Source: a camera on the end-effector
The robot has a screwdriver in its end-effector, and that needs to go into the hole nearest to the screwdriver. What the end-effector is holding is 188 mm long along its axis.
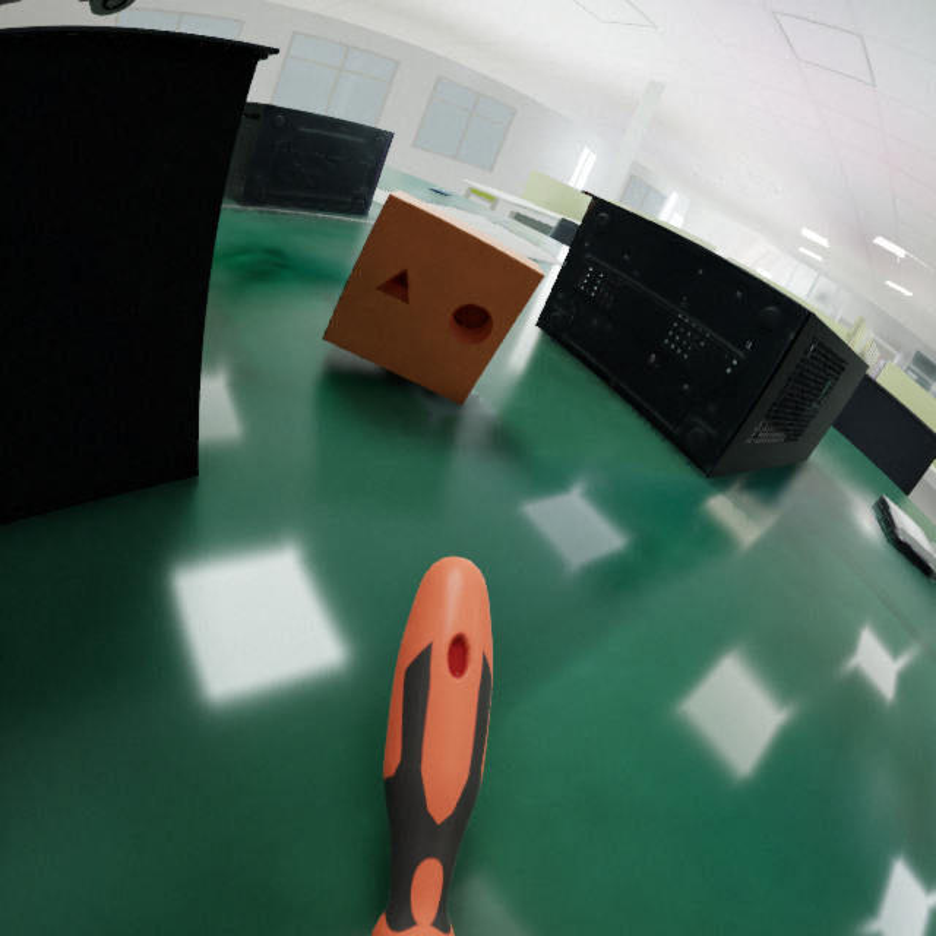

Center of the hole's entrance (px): (470, 324)
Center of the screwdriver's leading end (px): (457, 559)
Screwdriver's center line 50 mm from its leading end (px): (436, 740)
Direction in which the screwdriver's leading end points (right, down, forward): [0.09, -0.79, 0.61]
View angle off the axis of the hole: 19 degrees
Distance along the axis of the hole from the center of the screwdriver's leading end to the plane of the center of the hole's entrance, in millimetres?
Unclear at this size: probably 175 to 207 mm. A closer look would help.
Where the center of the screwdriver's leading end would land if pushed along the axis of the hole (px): (466, 324)
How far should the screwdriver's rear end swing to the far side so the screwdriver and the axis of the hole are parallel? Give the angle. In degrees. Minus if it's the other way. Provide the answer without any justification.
-17
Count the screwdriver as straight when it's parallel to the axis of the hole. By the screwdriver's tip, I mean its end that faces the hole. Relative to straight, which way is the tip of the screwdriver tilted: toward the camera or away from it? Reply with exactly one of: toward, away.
toward
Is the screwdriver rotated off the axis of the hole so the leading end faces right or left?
Right
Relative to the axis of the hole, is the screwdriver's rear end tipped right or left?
Left
